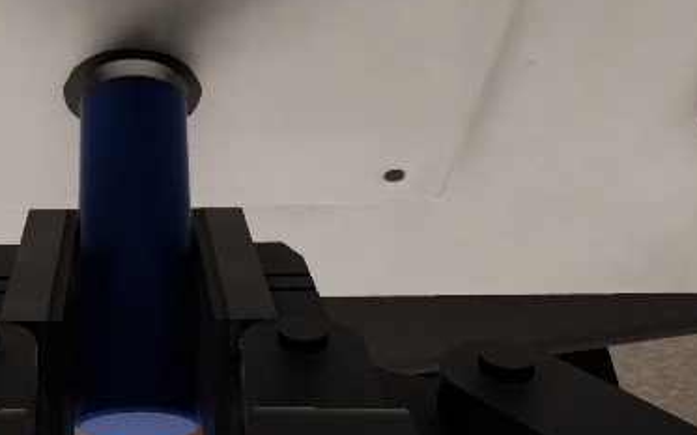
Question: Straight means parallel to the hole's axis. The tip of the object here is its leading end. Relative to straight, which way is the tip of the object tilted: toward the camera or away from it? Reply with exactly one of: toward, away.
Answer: toward
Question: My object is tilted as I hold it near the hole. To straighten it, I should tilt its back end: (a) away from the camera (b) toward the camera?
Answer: b
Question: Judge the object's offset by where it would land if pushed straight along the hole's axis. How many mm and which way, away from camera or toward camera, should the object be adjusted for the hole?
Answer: 3.1 mm away from the camera.
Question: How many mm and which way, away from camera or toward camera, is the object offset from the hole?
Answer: 3.1 mm toward the camera.
